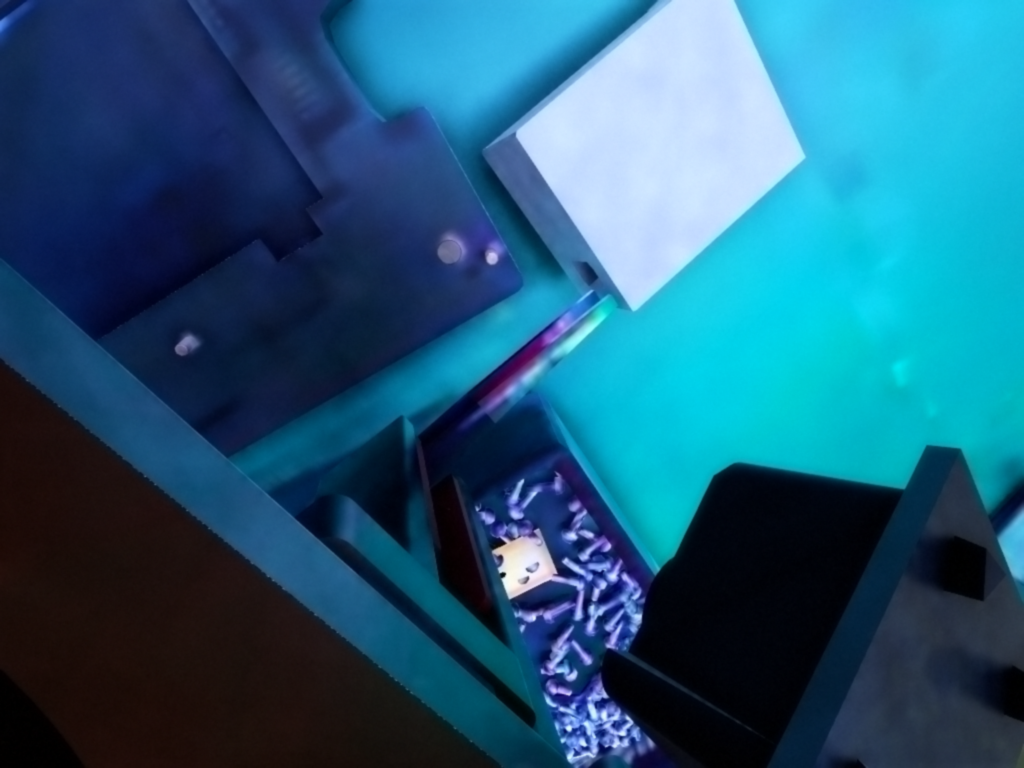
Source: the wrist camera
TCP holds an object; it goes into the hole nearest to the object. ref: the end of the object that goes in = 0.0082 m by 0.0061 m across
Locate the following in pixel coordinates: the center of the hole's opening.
(587, 274)
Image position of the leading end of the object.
(604, 297)
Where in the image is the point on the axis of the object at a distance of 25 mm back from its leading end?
(522, 371)
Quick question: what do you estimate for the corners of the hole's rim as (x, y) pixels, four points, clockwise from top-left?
(570, 260), (588, 262), (606, 289), (587, 286)
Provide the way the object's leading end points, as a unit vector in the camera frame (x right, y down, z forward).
[0.73, -0.67, 0.11]
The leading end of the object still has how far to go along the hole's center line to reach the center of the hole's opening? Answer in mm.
1.1 mm
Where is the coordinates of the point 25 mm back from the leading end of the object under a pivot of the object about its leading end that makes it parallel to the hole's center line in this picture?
(522, 370)
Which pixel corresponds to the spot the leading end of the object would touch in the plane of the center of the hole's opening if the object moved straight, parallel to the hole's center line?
(608, 293)
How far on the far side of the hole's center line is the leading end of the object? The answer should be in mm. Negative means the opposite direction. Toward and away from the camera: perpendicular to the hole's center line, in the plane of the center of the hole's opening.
-1.8
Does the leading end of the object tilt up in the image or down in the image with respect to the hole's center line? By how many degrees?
1° up
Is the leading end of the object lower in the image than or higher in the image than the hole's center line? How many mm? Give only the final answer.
6.3 mm lower
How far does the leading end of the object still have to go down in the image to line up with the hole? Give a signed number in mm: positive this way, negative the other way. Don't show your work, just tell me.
-6.3
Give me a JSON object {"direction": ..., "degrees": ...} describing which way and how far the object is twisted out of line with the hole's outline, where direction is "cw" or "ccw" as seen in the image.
{"direction": "cw", "degrees": 6}
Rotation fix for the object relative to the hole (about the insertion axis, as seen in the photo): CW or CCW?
CCW
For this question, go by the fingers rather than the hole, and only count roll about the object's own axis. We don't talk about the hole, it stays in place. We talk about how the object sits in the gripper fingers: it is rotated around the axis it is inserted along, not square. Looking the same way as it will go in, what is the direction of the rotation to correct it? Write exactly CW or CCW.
CCW
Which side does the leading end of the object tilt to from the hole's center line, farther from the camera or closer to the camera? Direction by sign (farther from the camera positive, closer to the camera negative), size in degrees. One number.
1
